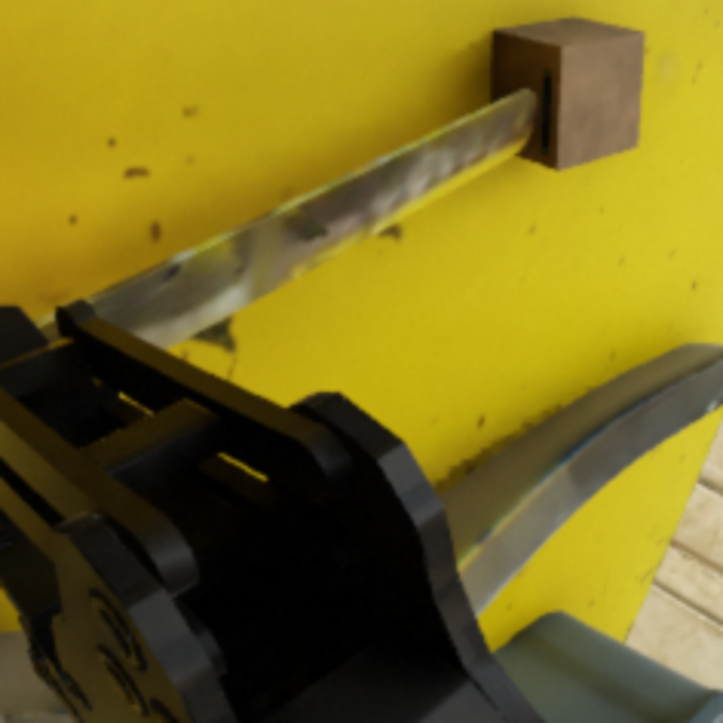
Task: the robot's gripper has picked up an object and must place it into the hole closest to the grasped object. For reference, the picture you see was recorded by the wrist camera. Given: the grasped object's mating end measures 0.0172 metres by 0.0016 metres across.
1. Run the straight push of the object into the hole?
Not yet. Swing the object's tail end 8° toward the top of the picture and 13° further from the camera, pivoting on its leading end. Turn it 11° anticlockwise, as seen from its tail end. Shift the object 2.7 mm nearer to the camera. Then slide it straight in.
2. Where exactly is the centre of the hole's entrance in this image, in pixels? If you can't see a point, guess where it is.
x=546, y=112
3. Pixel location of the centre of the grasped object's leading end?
x=532, y=114
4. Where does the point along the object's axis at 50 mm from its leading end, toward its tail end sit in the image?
x=405, y=180
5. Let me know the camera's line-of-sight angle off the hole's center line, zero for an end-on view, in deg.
48°
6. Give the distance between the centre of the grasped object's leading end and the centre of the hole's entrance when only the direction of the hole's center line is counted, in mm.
2.2 mm
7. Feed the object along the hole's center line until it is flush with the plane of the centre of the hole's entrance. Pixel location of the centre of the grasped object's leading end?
x=538, y=113
